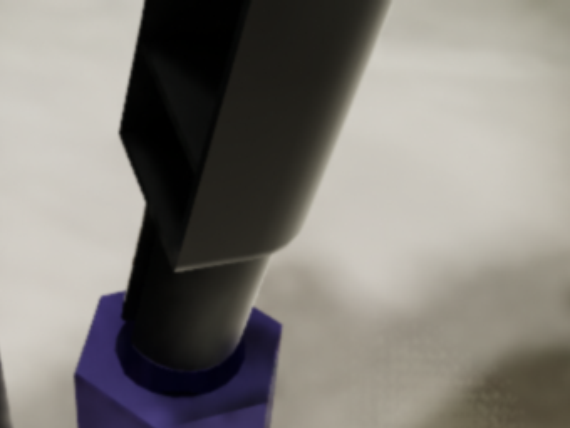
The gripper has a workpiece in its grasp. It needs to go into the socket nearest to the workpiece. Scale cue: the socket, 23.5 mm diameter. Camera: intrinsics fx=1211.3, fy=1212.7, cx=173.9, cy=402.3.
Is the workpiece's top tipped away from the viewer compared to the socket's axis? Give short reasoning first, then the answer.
If it were straight, the workpiece would be seen about 44° from end-on
It's seen about 40° from end-on
Its top leans 44 - 40 = 4° toward the viewer, so its leading end points away from the viewer
Answer: No
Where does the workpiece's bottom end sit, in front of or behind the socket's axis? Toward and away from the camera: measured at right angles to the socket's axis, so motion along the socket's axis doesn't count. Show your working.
Leading end at (180, 325), socket at (180, 347)
Gap along the axis ≈ 5.0 mm
Pushed straight in, it lands at (179, 344)
Its miss has a component of 2.9 px away from the viewer
Scale that way ≈ 4.08 px/mm
Offset = 2.9 / 4.08 = 0.7 mm
Answer: Behind
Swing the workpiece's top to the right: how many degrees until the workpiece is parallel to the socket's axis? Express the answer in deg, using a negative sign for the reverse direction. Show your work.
Leading end at (180, 325)
50 mm back along its center line: (245, 112)
If it were straight, that would be at (186, 88)
The difference has a component of 58.8 px to the right
At about 6.89 px/mm, that's 58.8 / 6.89 = 8.5 mm
Its top leans asin(8.5 / 50) = 10° that way, so its leading end points to the left
Answer: -10
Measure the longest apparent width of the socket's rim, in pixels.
130 px
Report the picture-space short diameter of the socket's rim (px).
96 px
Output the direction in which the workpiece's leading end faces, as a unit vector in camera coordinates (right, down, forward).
[-0.18, 0.56, 0.81]
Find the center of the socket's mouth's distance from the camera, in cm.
21.9 cm
